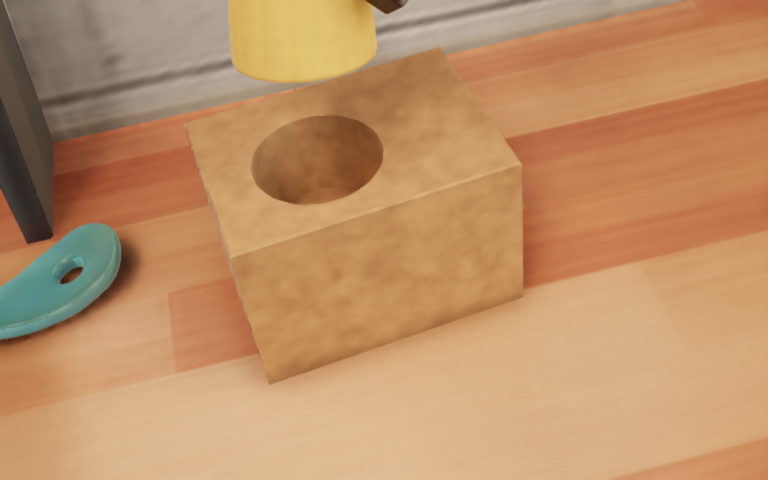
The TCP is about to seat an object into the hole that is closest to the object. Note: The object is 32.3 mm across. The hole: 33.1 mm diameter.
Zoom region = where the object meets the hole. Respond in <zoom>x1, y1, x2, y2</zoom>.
<zoom>130, 0, 500, 370</zoom>
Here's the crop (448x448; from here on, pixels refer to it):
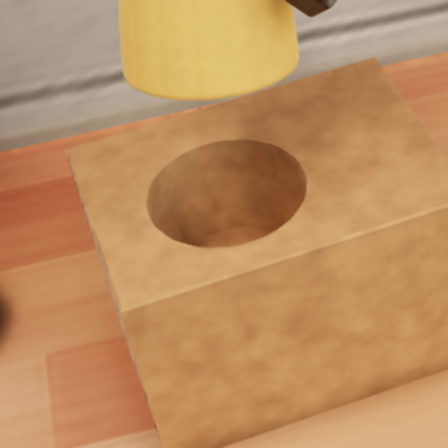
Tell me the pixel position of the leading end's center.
(211, 67)
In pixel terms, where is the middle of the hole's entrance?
(226, 191)
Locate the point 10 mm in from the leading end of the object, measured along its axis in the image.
(205, 15)
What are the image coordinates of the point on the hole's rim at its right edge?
(306, 175)
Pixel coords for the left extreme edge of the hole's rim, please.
(146, 206)
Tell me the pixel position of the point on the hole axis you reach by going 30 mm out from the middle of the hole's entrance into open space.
(202, 71)
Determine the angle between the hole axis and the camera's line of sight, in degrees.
49.7°
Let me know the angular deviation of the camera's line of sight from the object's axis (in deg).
68.6°
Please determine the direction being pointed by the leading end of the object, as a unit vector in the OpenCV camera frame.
[0.07, 0.85, 0.53]
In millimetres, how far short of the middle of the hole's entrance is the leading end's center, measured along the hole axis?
32 mm
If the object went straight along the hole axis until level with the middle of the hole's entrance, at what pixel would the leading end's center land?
(237, 197)
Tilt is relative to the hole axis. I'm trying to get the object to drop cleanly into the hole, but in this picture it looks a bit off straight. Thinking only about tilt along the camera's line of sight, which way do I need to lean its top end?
Toward the camera
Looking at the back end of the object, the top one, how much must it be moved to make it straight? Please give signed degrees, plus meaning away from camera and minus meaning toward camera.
-13.2°
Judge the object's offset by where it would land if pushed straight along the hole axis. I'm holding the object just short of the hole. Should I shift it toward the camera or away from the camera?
I should shift it away from the camera.
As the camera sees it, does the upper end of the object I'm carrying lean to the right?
Yes
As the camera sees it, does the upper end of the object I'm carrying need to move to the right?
No
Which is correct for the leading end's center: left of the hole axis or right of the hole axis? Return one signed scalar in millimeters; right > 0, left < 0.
2
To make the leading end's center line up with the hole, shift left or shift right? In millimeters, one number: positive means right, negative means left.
-2
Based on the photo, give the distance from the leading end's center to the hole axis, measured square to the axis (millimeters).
3 mm
